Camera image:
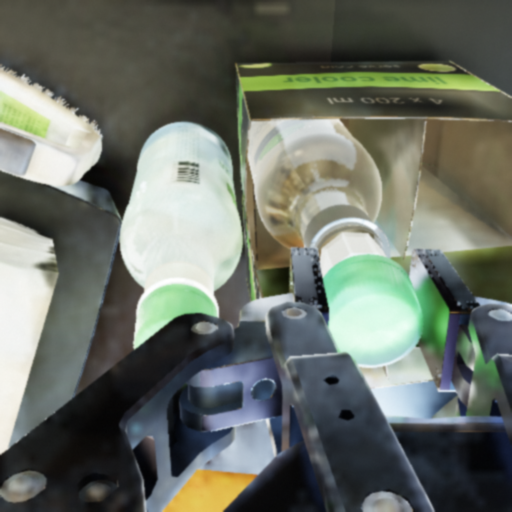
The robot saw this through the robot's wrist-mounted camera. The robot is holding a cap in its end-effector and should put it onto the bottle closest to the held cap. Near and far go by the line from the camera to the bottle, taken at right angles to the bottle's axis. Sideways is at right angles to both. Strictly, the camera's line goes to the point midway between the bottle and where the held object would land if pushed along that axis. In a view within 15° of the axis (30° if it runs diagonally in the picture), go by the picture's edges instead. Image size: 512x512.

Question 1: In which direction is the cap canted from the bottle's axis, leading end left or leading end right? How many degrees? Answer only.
right, 6°
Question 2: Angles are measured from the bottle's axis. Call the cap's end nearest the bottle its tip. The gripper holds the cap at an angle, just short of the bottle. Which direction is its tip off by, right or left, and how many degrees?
Right, 6 degrees
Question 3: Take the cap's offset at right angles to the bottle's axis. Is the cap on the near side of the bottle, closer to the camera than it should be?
Yes
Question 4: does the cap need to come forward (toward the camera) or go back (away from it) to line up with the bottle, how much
back, 2.4 mm
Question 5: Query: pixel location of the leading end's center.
[364, 294]
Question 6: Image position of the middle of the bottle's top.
[360, 282]
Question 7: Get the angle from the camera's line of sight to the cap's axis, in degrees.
34°
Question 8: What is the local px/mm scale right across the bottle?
3.5
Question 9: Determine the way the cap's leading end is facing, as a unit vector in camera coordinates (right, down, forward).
[0.02, -0.49, 0.87]
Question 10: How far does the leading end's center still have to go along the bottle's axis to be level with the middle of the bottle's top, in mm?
9.9 mm
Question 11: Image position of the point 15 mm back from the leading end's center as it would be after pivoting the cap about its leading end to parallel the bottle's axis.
[378, 325]
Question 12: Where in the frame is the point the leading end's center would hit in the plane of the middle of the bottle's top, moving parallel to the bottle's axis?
[356, 276]
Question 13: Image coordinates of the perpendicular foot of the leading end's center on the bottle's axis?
[368, 300]
